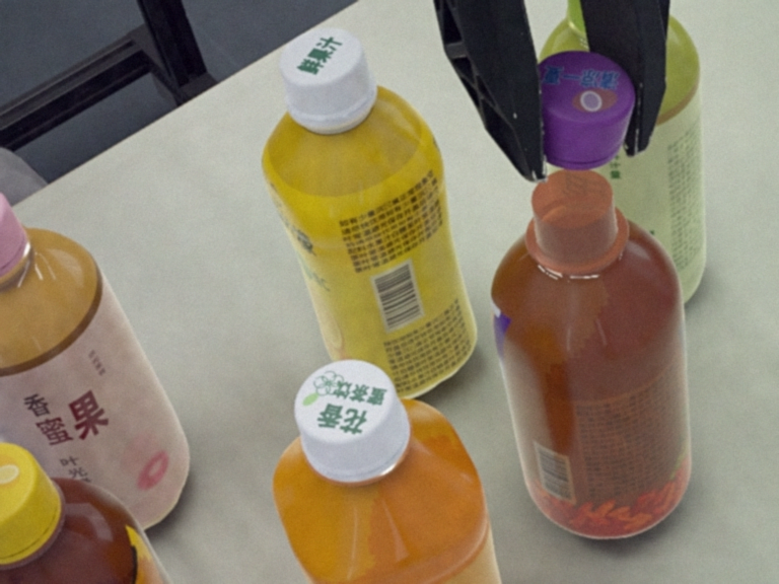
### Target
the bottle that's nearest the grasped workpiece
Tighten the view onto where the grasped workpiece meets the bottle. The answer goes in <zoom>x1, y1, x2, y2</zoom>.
<zoom>440, 20, 700, 280</zoom>
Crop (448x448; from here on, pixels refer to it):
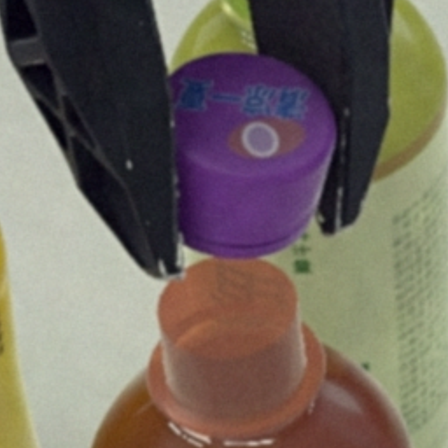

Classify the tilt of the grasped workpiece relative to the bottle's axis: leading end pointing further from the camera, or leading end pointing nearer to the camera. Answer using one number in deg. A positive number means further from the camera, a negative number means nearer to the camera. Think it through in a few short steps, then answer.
Leading end at [224, 192]
10 mm back along its center line: [236, 149]
If it were straight, that would be at [219, 147]
The difference has a component of 2.4 px nearer to the camera
At about 4.37 px/mm, that's 2.4 / 4.37 = 0.5 mm
Its top leans asin(0.5 / 10) = 3° that way, so its leading end points further from the camera
Answer: +3

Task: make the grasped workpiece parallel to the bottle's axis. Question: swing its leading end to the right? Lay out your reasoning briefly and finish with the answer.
Leading end at [224, 192]
10 mm back along its center line: [236, 149]
If it were straight, that would be at [219, 147]
The difference has a component of 16.7 px to the right
At about 6.38 px/mm, that's 16.7 / 6.38 = 2.6 mm
Its top leans asin(2.6 / 10) = 15° that way, so its leading end points to the left
Answer: yes

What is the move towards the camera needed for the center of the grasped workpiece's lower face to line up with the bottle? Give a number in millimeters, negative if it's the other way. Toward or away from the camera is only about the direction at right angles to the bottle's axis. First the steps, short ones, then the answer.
Leading end at [224, 192], bottle at [227, 305]
Gap along the axis ≈ 29.6 mm
Pushed straight on, it lands at [239, 316]
Its miss has a component of 12.4 px nearer to the camera
Scale that way ≈ 4.3 px/mm
Offset = 12.4 / 4.3 = 2.9 mm
Answer: -2.9
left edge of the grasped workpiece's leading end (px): [135, 188]
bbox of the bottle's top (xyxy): [157, 254, 297, 358]
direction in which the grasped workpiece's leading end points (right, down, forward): [-0.09, 0.59, 0.80]
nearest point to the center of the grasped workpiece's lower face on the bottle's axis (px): [211, 181]
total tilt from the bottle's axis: 16°
